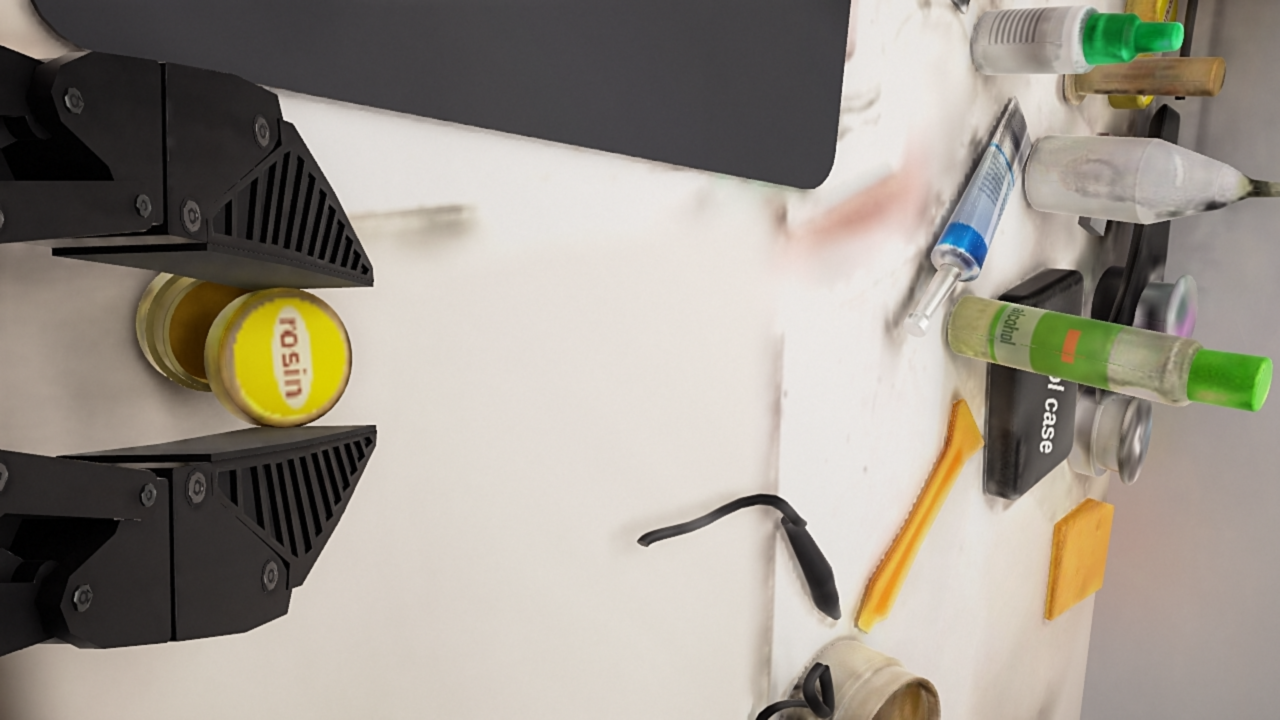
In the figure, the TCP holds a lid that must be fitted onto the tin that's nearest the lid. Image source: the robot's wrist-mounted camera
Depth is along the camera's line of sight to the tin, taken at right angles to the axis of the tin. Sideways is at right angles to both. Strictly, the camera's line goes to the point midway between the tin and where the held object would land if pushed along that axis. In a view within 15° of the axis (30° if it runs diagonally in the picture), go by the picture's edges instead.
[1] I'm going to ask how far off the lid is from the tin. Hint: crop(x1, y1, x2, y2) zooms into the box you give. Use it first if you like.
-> crop(110, 210, 400, 500)
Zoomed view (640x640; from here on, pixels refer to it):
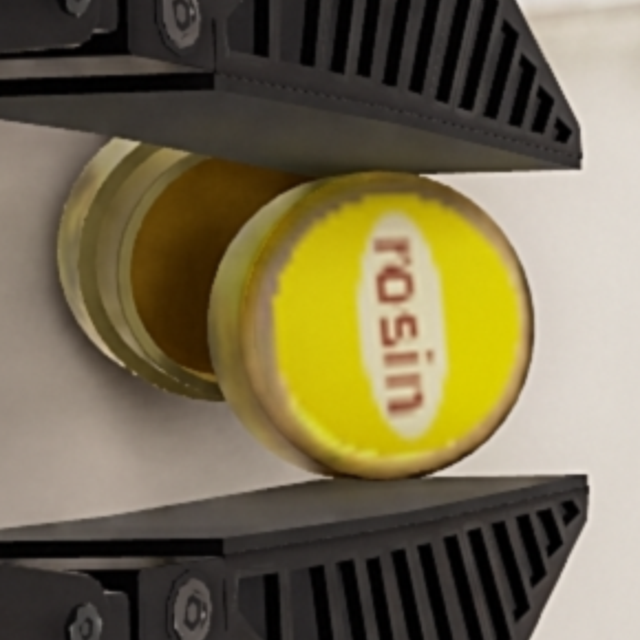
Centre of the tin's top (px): (260, 268)
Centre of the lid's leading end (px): (361, 327)
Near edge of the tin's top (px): (132, 209)
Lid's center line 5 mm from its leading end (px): (385, 326)
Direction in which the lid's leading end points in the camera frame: [-0.73, 0.02, 0.68]
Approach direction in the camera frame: [-0.67, -0.19, 0.71]
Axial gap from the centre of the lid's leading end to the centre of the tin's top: 11 mm
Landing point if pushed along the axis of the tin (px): (318, 307)

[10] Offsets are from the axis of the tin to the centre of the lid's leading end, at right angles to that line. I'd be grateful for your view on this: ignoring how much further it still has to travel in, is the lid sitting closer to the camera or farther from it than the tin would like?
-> farther

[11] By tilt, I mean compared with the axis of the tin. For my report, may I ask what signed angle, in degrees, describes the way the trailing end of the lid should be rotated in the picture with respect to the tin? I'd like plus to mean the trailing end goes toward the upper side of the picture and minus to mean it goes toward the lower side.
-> -12.6°

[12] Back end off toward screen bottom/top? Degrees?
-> Toward screen top, 12.6°
